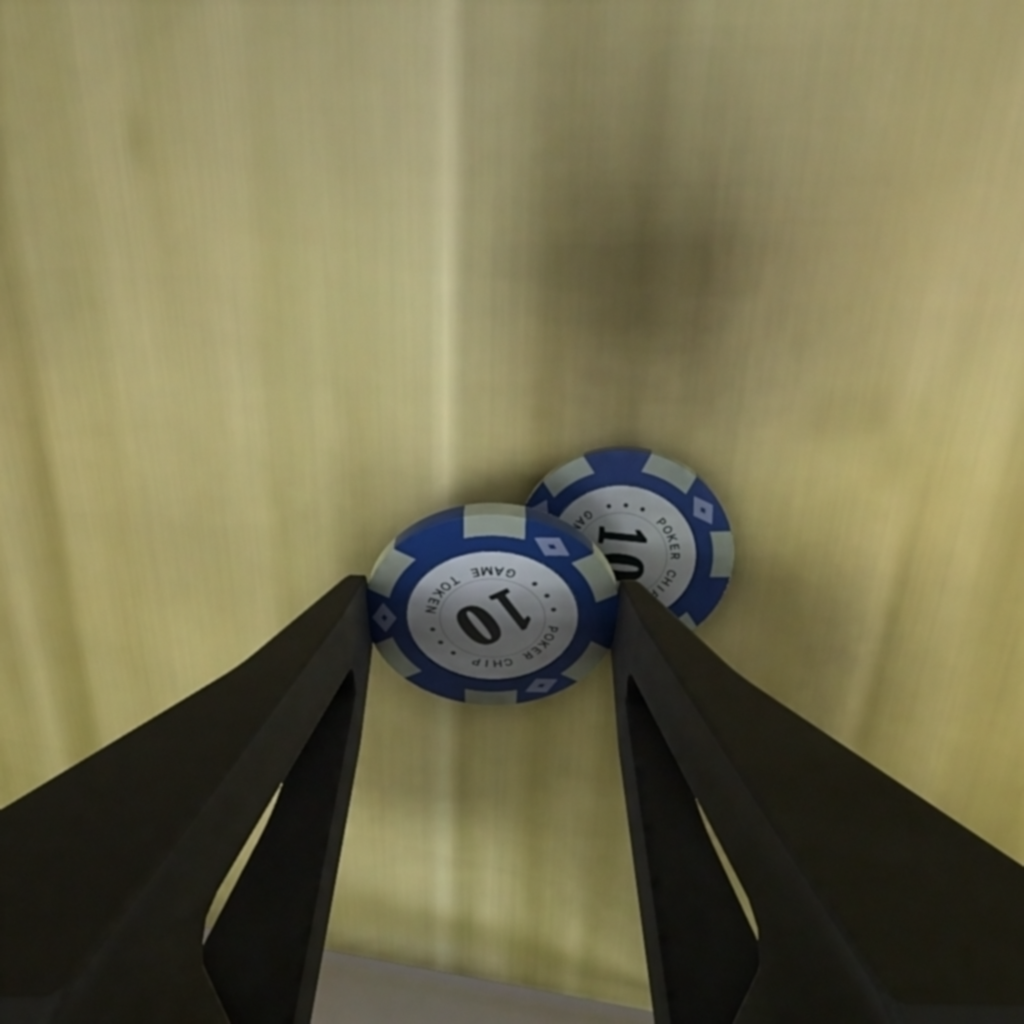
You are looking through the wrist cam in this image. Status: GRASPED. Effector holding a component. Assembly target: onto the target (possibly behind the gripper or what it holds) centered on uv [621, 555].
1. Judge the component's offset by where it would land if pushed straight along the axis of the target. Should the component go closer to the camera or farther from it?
Closer
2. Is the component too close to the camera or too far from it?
Too far
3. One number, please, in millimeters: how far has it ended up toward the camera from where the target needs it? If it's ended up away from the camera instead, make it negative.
-5.4 mm
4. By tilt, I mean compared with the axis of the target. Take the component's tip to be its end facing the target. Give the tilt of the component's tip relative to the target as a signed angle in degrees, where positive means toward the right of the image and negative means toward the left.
-13°
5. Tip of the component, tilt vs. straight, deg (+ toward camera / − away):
12°
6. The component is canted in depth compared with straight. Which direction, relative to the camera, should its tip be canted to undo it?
Away from the camera
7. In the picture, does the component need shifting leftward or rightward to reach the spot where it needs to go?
It needs shifting rightward.
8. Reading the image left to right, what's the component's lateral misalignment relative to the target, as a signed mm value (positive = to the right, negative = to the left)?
-18.8 mm
